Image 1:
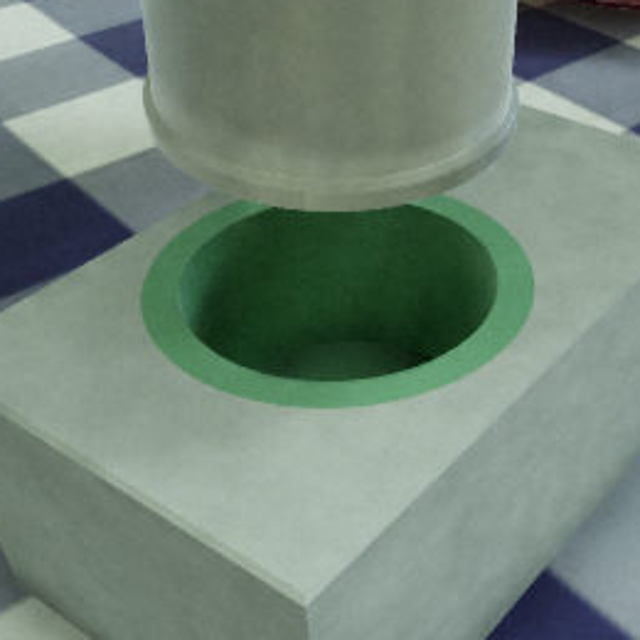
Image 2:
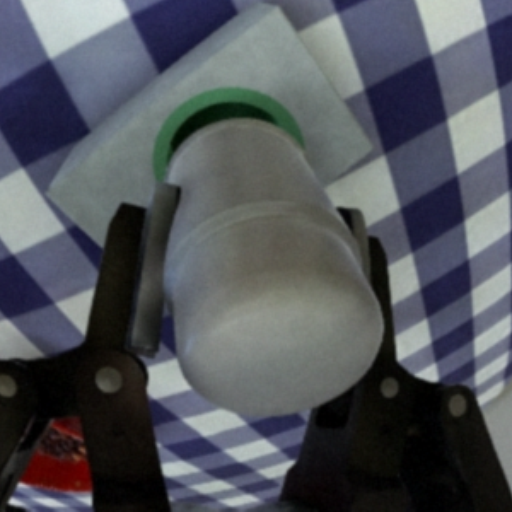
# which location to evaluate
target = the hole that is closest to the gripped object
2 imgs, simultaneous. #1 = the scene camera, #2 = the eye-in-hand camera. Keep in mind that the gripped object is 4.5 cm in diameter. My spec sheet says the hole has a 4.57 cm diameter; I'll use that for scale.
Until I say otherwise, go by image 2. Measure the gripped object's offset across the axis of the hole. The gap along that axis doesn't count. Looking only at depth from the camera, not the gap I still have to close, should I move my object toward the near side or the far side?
Toward the far side.
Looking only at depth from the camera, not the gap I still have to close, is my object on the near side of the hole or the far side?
It's on the near side.
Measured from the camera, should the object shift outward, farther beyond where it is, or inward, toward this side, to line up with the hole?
Outward
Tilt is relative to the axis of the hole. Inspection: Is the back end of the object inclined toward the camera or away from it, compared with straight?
The back end is inclined 5° toward the camera.
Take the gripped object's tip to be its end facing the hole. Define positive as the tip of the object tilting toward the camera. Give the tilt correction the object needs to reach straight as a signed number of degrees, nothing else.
5
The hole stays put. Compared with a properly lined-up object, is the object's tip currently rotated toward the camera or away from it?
The tip is rotated 5° away from the camera.
